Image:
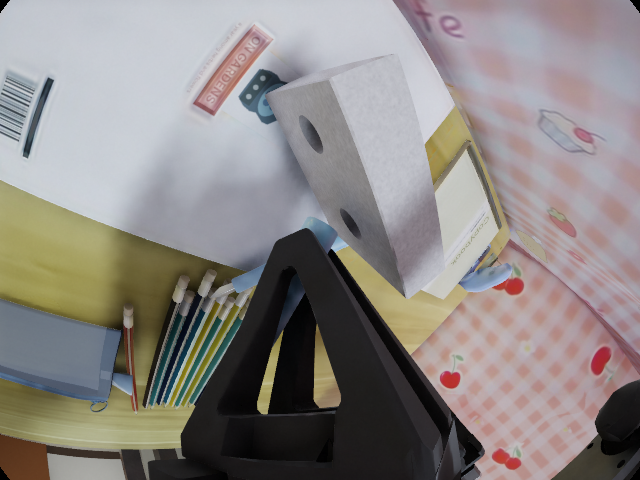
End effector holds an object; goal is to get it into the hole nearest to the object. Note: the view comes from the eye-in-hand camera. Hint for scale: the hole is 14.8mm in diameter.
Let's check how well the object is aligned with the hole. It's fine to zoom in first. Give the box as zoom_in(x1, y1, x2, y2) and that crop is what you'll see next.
zoom_in(290, 160, 410, 280)
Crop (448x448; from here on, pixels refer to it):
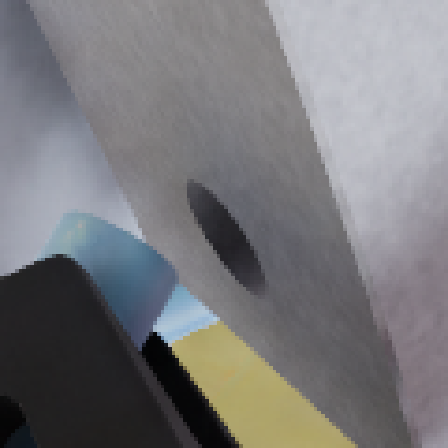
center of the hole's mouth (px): x=225, y=239
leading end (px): x=122, y=245
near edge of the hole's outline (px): x=242, y=230
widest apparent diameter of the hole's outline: 138 px
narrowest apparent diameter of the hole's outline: 34 px
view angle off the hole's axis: 76 deg
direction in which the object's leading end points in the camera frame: [0.50, -0.85, 0.16]
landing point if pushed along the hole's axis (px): x=204, y=191

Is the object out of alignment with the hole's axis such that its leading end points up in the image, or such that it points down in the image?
up

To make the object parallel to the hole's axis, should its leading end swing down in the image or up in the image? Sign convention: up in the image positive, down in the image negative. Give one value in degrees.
-26

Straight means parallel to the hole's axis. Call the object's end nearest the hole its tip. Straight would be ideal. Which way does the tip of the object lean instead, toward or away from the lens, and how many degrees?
Away from the lens, 3°

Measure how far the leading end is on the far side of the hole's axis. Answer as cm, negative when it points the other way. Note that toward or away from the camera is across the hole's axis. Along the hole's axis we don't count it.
-0.4

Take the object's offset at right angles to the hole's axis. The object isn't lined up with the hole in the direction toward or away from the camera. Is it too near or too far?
Too near
